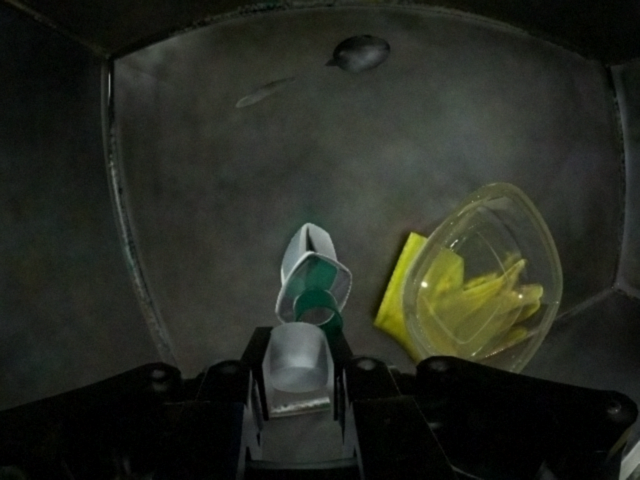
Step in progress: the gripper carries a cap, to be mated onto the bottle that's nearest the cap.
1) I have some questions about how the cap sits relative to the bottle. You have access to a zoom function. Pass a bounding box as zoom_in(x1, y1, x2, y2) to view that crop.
zoom_in(240, 260, 400, 420)
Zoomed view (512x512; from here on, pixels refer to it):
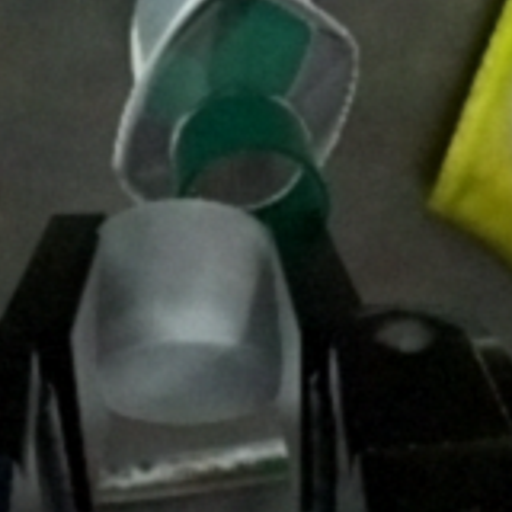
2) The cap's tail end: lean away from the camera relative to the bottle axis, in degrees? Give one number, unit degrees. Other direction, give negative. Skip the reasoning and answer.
23
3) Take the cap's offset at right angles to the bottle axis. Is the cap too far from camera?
Yes
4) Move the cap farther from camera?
No
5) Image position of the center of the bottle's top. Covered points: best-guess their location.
(252, 212)
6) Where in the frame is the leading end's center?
(181, 253)
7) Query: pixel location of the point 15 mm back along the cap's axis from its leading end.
(186, 359)
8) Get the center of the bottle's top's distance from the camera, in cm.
11.6 cm
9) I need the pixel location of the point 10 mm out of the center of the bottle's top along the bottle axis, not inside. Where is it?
(260, 253)
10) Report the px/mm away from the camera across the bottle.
6.5
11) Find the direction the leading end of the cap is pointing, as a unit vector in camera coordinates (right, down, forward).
[-0.09, -0.58, 0.81]
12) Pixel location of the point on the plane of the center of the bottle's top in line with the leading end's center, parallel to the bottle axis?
(180, 226)
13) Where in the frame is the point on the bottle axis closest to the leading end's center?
(257, 237)
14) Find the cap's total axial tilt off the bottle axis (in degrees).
23°
